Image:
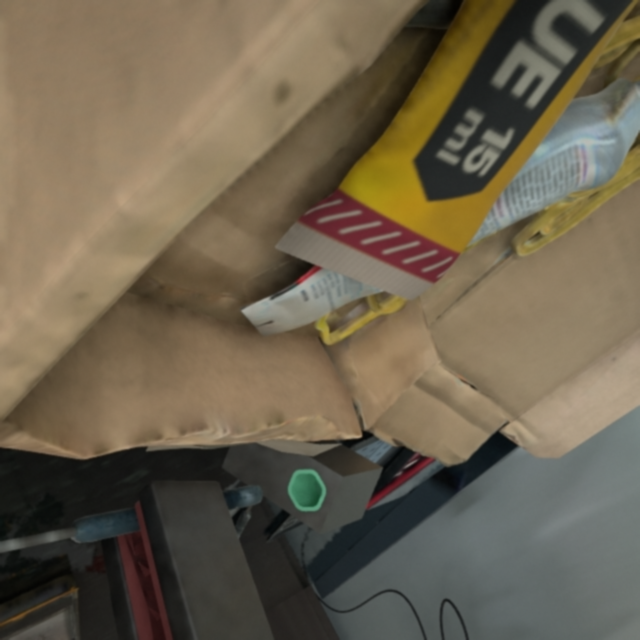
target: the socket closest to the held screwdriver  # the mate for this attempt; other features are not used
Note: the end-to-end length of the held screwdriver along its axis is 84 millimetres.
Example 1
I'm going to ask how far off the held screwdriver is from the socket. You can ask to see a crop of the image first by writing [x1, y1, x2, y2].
[180, 380, 380, 580]
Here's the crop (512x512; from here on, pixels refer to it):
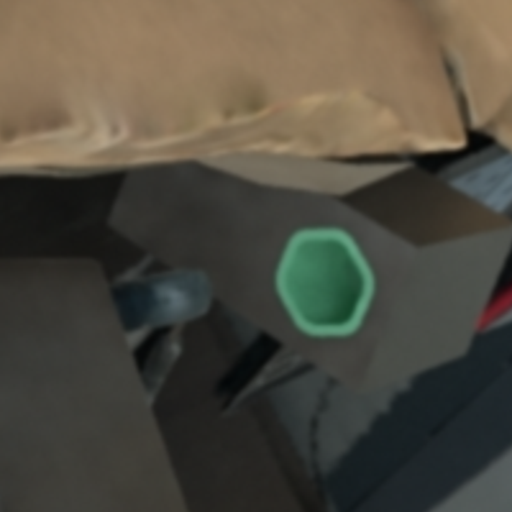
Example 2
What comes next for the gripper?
Tilt the held screwdriver's back end 6° toward the camera, pivoting on its leading end. Move the held screwdriver 2.0 mm down in the image and 4.7 mm away from the camera. Then push it straight in.
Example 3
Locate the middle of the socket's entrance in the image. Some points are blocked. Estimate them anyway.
[324, 282]
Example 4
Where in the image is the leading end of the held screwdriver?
[201, 291]
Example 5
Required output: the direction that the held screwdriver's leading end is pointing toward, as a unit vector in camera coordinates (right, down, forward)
[0.58, 0.10, 0.81]
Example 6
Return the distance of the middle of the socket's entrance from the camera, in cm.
18.9 cm
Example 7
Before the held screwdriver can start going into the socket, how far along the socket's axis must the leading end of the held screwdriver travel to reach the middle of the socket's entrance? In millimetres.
31.6 mm
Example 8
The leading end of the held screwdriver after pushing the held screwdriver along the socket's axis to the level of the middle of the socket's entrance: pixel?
[353, 257]
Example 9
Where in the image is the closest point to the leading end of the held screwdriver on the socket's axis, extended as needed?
[167, 319]
